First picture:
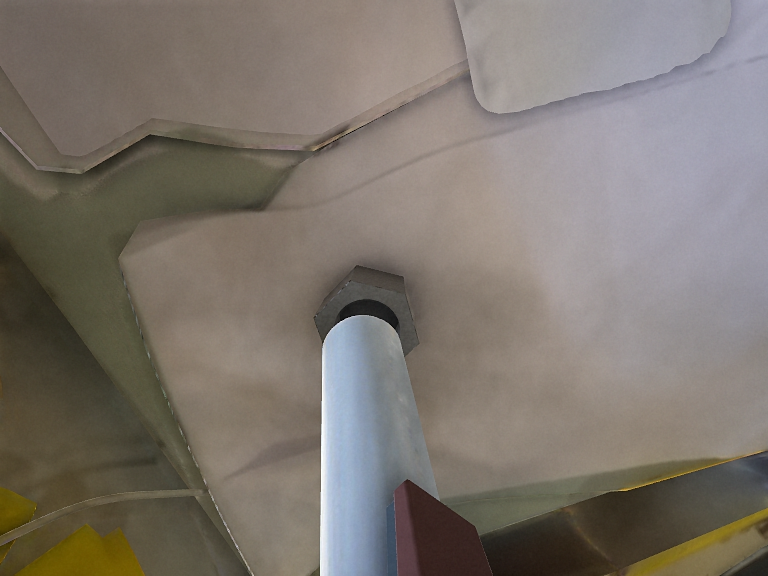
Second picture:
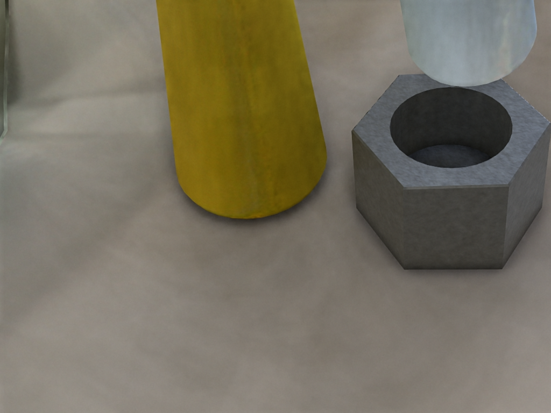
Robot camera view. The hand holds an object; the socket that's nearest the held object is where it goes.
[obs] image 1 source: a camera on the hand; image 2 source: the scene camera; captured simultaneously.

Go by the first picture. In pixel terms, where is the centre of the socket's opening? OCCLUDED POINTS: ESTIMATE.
(366, 331)
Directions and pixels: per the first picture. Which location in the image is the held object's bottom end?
(361, 346)
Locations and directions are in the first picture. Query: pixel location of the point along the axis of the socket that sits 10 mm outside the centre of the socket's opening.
(365, 338)
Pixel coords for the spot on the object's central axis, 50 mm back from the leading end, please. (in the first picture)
(370, 423)
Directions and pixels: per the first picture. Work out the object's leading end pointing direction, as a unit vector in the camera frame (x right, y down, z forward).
[-0.12, -0.38, 0.92]
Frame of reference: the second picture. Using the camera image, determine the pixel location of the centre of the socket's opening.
(450, 126)
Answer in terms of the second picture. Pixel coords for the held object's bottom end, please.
(472, 44)
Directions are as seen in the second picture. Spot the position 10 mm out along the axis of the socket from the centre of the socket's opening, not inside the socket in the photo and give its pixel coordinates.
(451, 101)
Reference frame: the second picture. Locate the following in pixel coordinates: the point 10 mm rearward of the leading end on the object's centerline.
(468, 18)
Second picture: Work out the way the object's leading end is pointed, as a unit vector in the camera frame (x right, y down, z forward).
[0.25, 0.61, 0.75]
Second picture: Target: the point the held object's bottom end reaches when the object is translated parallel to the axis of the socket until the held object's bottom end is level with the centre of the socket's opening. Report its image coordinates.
(468, 128)
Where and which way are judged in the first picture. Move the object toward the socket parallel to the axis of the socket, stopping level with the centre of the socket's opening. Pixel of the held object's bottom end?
(366, 321)
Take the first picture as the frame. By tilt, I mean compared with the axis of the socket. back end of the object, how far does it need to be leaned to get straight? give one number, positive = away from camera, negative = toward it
-5°
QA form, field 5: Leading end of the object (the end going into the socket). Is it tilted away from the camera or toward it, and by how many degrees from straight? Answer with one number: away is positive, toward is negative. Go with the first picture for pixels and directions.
-5°
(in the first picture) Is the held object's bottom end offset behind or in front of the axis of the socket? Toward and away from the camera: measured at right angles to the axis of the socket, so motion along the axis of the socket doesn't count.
In front
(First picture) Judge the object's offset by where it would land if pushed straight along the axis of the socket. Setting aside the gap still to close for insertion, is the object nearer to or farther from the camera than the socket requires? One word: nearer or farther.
nearer
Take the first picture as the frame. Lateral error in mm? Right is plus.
-1 mm
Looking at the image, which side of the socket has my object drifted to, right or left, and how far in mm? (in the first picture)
Left, 1 mm
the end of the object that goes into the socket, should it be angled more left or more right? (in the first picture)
right
